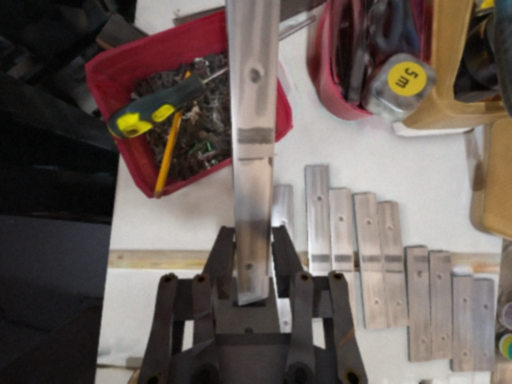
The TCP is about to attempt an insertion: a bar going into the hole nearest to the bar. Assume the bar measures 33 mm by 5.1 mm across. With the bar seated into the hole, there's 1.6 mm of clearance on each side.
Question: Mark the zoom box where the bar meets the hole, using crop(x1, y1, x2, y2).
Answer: crop(190, 150, 350, 310)
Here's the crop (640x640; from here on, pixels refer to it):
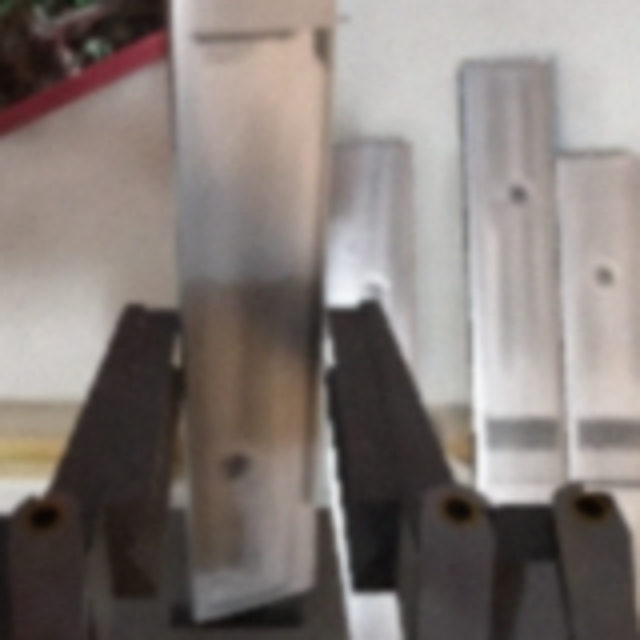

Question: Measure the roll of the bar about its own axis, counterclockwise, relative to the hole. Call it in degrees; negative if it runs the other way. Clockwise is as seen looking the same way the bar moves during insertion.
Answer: 17

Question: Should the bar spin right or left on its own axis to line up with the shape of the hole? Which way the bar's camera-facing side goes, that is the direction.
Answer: left

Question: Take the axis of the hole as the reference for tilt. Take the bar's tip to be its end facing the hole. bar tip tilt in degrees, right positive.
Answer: 2

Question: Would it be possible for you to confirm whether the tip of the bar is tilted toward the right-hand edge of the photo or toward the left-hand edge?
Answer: It is tilted toward the right-hand edge.

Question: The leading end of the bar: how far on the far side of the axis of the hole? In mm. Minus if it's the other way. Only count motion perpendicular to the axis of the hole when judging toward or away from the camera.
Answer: -2.0

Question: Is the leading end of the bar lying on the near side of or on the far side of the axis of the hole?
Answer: near side

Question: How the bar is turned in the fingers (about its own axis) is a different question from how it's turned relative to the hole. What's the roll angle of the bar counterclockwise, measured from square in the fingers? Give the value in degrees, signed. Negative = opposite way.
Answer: 18
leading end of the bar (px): [253, 597]
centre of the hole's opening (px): [235, 615]
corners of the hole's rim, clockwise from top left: [170, 601], [301, 601], [303, 628], [168, 629]
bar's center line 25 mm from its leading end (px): [253, 526]
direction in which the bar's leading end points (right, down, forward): [-0.01, 0.93, 0.38]
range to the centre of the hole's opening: 24.6 cm
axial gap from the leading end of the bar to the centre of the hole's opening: 9.6 mm
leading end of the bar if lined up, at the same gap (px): [236, 590]
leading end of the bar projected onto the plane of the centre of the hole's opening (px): [252, 622]
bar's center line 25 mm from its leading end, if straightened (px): [256, 528]
